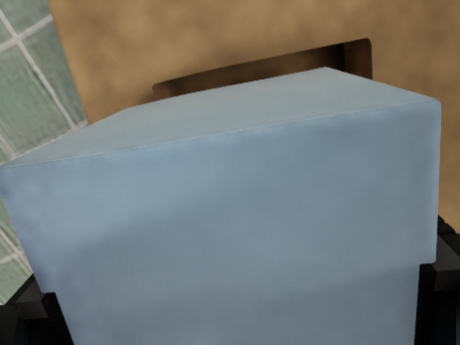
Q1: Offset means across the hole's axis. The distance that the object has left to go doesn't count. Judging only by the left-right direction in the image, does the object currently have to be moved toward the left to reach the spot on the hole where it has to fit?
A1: No

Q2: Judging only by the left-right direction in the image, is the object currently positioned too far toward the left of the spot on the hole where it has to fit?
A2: Yes

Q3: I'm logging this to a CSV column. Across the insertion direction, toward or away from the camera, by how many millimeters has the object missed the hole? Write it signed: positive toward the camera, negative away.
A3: -4.7

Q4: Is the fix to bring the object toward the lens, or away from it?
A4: Toward the lens, 4.7 mm.

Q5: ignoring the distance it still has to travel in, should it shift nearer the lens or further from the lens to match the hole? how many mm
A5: nearer the lens, 4.7 mm
